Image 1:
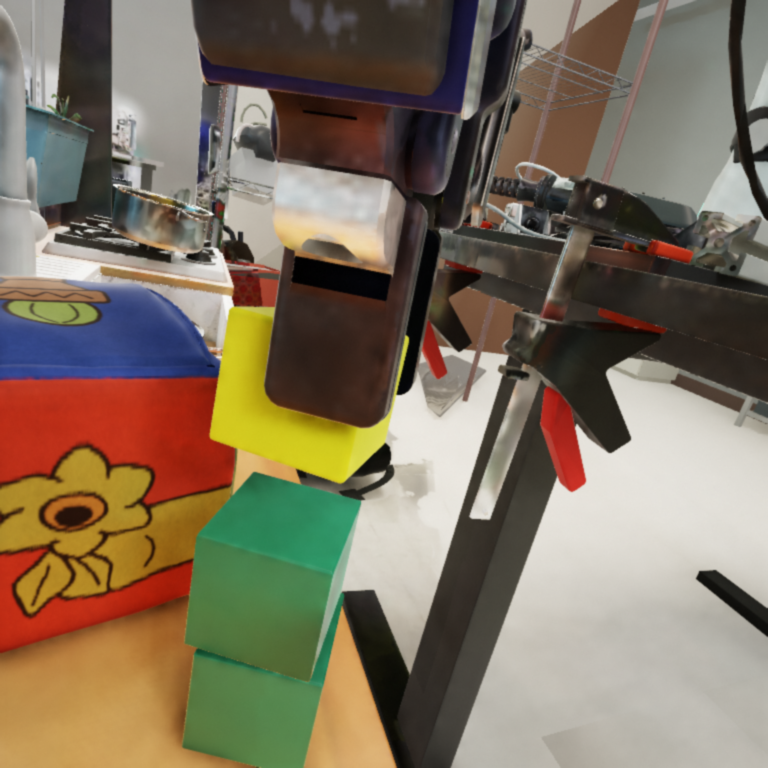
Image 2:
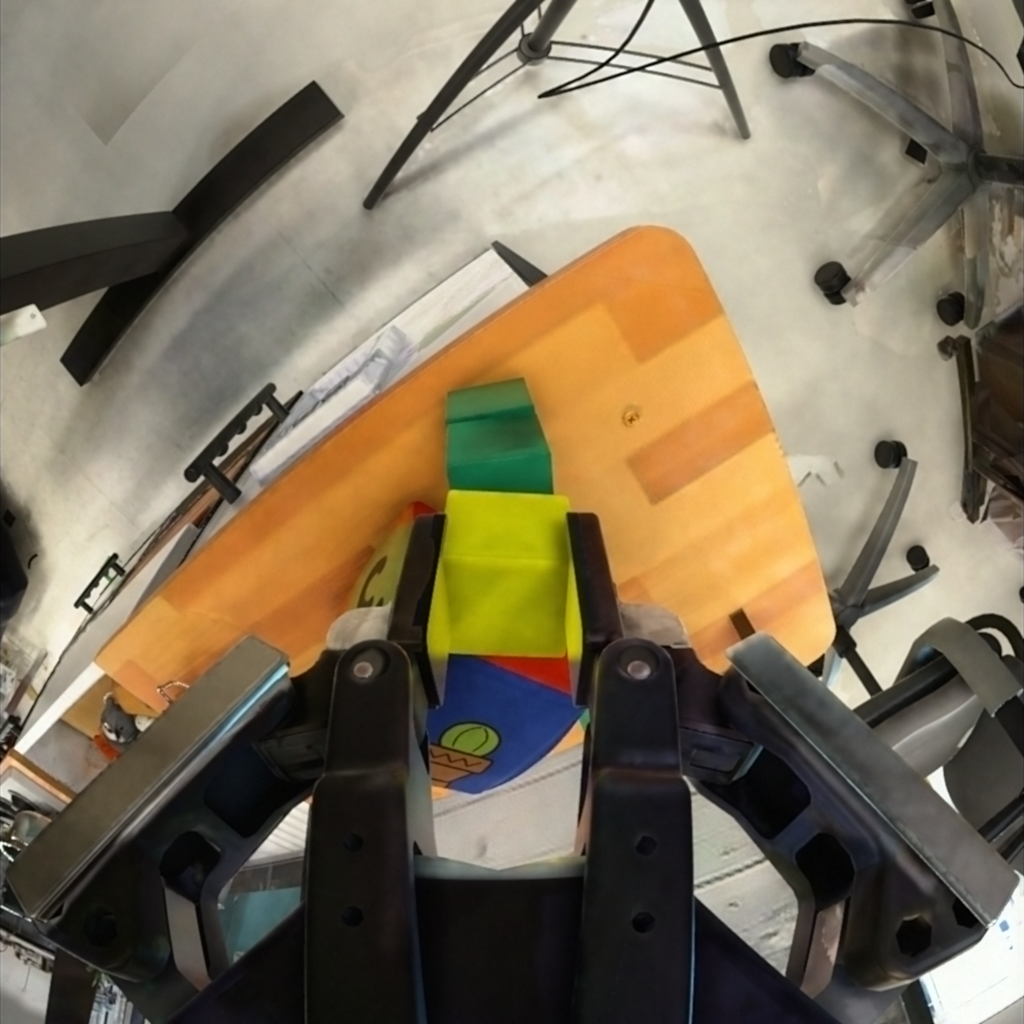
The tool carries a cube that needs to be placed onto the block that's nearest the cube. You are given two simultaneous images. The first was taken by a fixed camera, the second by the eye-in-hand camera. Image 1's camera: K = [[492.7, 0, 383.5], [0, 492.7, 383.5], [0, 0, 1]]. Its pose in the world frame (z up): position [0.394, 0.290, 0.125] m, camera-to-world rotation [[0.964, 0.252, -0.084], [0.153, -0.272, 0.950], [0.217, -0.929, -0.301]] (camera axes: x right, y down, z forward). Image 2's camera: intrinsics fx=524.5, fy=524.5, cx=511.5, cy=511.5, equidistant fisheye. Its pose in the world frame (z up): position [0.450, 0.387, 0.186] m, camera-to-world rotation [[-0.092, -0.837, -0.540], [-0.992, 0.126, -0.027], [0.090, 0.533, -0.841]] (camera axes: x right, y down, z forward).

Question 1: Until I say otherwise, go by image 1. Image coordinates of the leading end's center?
[304, 442]
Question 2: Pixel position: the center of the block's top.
[288, 514]
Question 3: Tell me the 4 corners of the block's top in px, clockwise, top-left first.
[253, 469], [362, 500], [333, 574], [194, 532]
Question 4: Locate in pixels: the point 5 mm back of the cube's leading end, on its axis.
[309, 421]
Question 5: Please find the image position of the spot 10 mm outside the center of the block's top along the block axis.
[295, 476]
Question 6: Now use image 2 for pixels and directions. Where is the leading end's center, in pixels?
[506, 540]
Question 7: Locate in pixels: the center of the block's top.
[503, 504]
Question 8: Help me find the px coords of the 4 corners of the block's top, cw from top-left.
[444, 465], [552, 451], [557, 539], [460, 551]
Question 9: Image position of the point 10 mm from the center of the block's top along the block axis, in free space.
[506, 523]
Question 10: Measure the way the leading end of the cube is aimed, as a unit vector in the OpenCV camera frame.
[0.00, -0.55, 0.84]
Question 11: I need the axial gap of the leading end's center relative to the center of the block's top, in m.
0.018
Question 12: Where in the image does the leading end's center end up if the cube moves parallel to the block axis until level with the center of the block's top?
[500, 503]
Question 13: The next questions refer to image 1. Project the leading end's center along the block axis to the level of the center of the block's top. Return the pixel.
[291, 513]
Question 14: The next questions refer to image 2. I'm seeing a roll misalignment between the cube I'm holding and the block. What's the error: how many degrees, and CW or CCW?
8° CW
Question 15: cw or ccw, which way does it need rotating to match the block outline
ccw
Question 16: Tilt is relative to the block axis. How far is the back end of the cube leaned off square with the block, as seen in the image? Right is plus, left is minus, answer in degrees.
-5°
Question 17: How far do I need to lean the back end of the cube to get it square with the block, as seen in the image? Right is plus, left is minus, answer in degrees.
5°
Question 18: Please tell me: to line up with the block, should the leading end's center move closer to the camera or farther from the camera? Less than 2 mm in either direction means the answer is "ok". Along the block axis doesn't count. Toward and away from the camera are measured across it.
ok
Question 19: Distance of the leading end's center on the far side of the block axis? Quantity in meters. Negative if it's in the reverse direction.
-0.001
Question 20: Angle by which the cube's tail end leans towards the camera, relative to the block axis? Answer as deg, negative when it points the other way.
0
